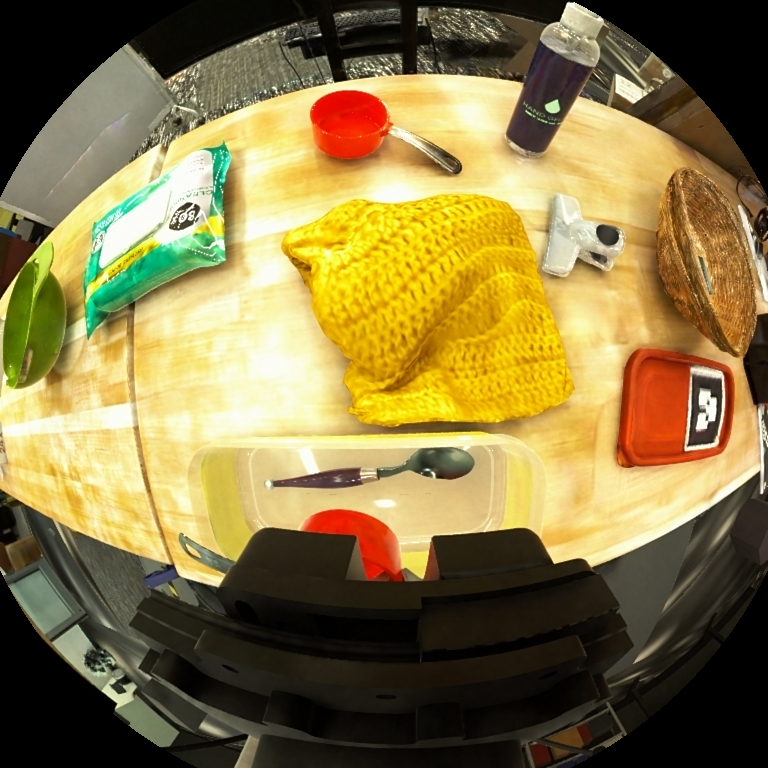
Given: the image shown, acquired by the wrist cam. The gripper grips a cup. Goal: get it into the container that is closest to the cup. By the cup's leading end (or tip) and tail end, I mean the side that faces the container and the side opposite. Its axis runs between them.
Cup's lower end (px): x=348, y=546
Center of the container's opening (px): x=352, y=535
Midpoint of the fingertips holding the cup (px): x=397, y=573
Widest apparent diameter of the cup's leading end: 104 px
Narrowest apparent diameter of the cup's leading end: 68 px
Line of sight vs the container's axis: 32°
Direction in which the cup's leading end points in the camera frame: [0.05, -0.25, 0.97]
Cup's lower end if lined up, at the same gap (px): x=349, y=543
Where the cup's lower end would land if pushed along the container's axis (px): x=351, y=538
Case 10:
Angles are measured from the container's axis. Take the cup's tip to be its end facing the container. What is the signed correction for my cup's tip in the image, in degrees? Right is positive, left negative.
5°
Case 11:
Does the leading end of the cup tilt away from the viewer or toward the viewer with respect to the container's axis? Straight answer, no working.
Toward
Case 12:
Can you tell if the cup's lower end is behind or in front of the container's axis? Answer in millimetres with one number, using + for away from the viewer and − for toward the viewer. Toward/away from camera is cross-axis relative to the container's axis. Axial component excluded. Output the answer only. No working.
2.5
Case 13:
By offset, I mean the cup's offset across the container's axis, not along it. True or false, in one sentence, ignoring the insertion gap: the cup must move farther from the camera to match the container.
False, it must not move farther from the camera.
